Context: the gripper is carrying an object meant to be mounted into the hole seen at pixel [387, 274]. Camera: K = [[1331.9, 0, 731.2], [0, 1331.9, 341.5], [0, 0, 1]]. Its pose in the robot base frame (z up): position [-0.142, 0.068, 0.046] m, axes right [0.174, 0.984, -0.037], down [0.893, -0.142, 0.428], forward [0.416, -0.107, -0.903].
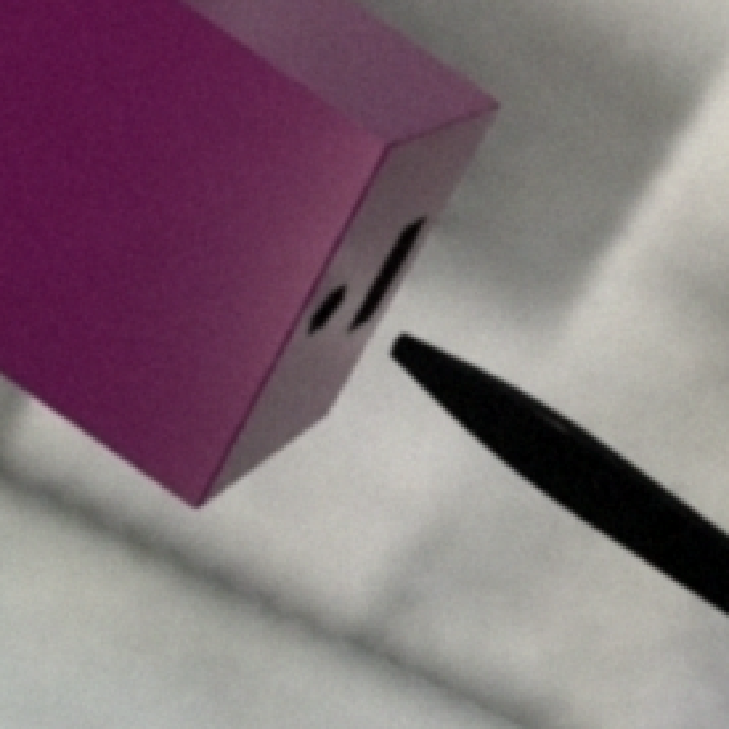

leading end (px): (395, 343)
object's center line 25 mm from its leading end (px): (541, 443)
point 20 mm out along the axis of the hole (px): (503, 355)
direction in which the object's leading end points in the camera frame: [-0.83, -0.56, 0.05]
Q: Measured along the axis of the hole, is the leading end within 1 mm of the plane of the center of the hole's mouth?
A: no
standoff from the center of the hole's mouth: 7 mm
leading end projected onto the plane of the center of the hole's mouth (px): (355, 315)
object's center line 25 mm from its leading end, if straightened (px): (541, 445)
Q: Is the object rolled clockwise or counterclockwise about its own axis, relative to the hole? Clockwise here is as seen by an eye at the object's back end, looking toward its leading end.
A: counterclockwise
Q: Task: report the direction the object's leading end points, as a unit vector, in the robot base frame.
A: [-0.62, -0.74, -0.25]
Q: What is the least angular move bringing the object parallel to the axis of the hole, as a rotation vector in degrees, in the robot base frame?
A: [-1, 2, -2]
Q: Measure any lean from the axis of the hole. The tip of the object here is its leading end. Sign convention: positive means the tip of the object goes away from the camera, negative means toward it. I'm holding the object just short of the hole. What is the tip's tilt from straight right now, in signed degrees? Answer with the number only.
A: 3
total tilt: 3°
